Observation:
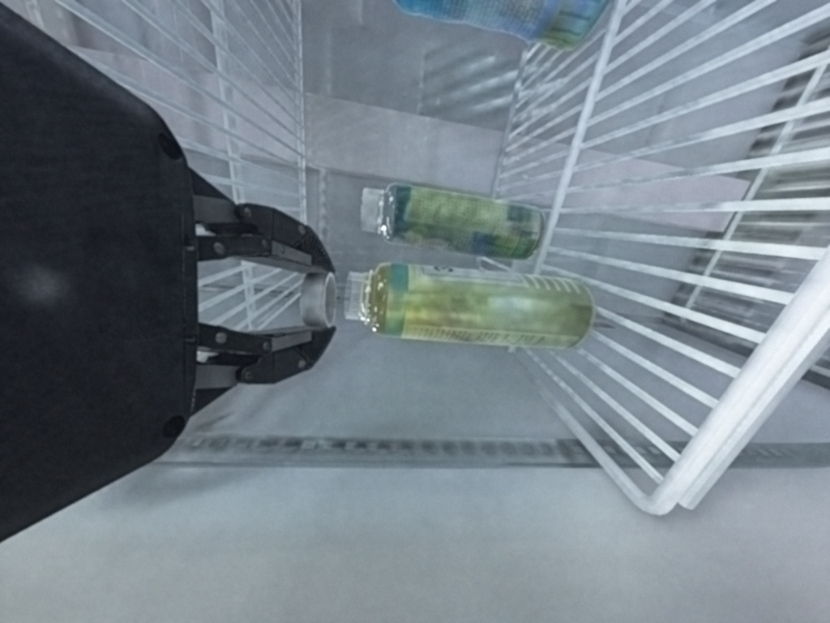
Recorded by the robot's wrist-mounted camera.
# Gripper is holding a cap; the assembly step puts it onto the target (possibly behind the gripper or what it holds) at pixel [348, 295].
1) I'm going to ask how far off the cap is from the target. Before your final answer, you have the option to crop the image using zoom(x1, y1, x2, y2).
zoom(280, 260, 380, 360)
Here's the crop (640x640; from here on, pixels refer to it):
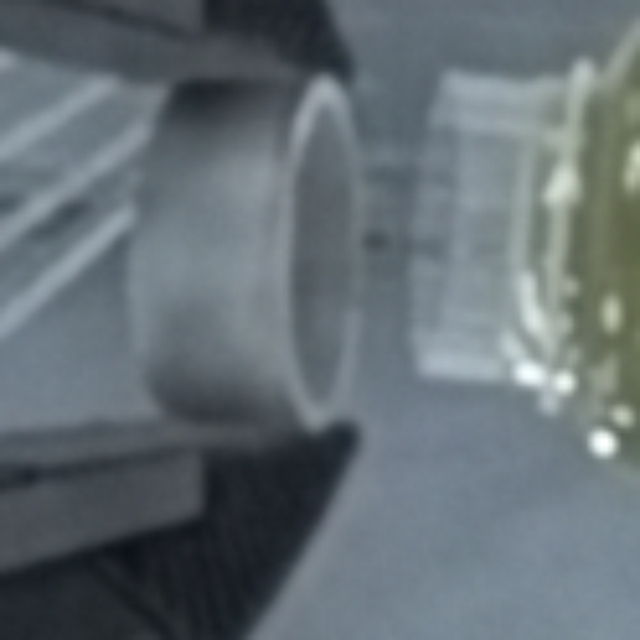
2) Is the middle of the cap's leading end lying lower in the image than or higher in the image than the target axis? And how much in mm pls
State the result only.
Lower, 4.7 mm
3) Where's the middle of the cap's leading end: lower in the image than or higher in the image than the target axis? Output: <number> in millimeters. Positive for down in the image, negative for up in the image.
4.7
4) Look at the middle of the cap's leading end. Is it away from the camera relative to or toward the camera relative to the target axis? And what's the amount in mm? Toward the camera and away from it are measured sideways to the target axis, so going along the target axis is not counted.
Hard to tell from this view: probably between 1.0 mm toward and 16.0 mm away. A closer look or another angle would help.
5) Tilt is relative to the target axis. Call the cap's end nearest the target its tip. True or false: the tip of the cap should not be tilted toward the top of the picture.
True
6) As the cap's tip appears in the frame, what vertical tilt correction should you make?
Tip tilted down
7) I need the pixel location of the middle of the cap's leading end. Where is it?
(326, 255)
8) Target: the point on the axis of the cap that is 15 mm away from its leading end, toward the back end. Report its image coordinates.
(189, 250)
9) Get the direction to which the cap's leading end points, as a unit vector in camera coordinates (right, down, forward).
[0.99, 0.03, 0.13]
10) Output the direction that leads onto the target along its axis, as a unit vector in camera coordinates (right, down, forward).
[0.99, 0.09, 0.13]
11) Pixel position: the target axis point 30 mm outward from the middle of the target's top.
(159, 197)
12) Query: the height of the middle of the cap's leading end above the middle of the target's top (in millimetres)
12.2 mm
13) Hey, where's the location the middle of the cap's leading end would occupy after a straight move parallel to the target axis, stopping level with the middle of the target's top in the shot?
(435, 265)
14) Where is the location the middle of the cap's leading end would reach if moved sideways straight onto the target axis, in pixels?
(325, 213)
